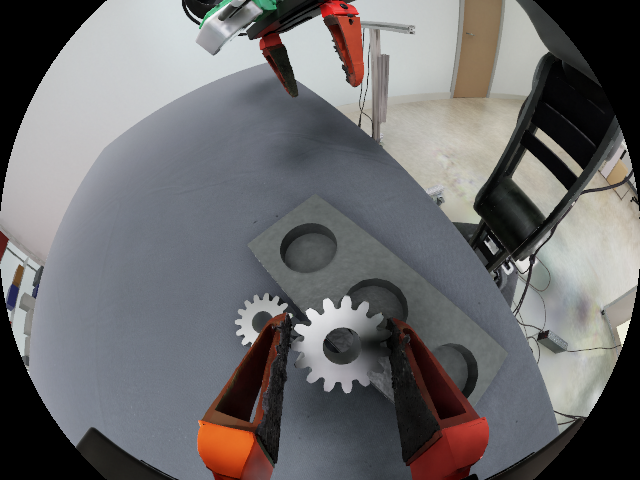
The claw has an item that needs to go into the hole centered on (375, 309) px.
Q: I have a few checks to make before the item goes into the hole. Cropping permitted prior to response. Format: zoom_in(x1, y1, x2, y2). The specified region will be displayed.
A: zoom_in(200, 230, 450, 480)
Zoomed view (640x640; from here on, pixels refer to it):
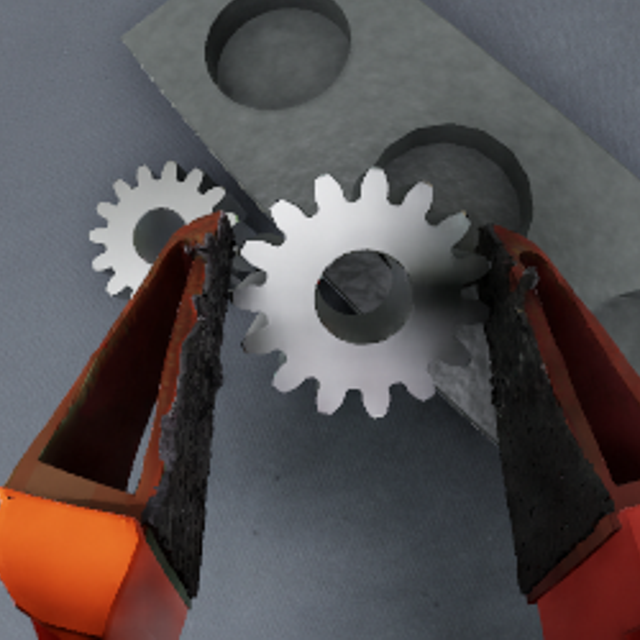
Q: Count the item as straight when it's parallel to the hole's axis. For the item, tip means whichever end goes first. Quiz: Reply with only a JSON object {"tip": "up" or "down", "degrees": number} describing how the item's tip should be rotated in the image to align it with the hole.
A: {"tip": "down", "degrees": 14}
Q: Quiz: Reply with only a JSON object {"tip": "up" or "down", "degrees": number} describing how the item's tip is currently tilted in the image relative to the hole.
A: {"tip": "up", "degrees": 14}
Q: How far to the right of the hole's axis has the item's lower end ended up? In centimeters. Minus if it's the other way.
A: -2.36
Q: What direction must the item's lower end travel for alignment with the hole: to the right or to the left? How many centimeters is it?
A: 2.36 cm right
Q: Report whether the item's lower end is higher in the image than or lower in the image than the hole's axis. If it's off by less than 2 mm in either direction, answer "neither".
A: Lower
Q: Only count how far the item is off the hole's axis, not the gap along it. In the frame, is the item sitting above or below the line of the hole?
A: Below
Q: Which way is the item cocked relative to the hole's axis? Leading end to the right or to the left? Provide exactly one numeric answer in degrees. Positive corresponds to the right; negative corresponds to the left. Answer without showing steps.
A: -6
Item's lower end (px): x=354, y=278
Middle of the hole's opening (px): x=448, y=203
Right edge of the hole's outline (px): x=532, y=195
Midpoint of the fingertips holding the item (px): x=359, y=252
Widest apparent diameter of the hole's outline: 172 px
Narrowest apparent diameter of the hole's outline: 164 px
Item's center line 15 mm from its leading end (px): x=359, y=289
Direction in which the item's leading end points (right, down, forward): [0.02, 0.32, 0.95]
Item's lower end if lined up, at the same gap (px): x=462, y=171
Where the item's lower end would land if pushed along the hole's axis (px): x=359, y=291
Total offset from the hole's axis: 3.20 cm
